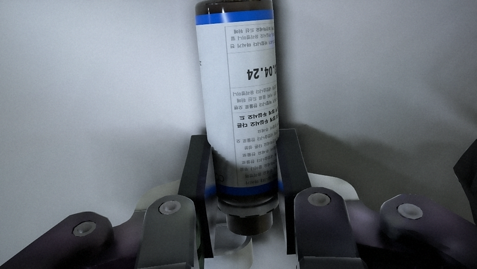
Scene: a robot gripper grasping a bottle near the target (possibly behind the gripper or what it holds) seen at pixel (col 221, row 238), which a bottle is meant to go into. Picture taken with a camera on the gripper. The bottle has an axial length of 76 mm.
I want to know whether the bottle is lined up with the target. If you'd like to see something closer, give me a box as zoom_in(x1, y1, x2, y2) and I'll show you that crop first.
zoom_in(130, 49, 350, 269)
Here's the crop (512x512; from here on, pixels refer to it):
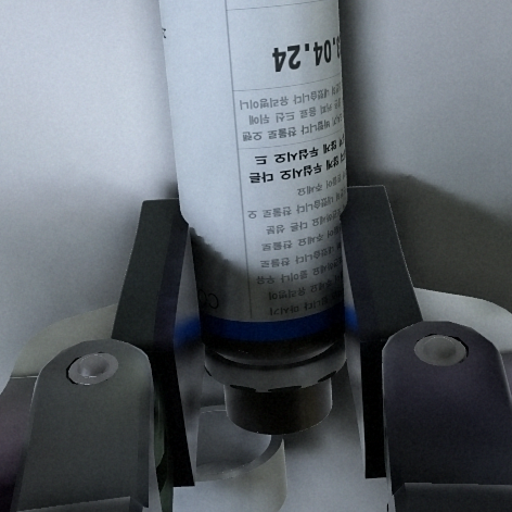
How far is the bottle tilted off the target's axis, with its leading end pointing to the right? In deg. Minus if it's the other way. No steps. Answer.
-1
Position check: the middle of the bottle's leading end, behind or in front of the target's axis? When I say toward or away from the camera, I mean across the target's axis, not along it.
Behind
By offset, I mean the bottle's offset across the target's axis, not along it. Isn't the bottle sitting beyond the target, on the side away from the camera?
Yes
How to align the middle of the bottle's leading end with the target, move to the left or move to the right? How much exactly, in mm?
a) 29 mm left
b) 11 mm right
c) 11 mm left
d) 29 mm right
c
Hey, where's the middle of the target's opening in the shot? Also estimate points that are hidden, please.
(213, 440)
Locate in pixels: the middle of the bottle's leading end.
(279, 407)
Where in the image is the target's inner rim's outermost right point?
(271, 432)
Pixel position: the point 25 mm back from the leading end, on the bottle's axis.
(267, 254)
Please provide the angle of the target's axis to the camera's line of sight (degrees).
59
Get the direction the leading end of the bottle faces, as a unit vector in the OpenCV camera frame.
[0.08, 0.96, 0.28]
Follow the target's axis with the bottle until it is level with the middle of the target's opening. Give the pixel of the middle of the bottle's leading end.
(281, 427)
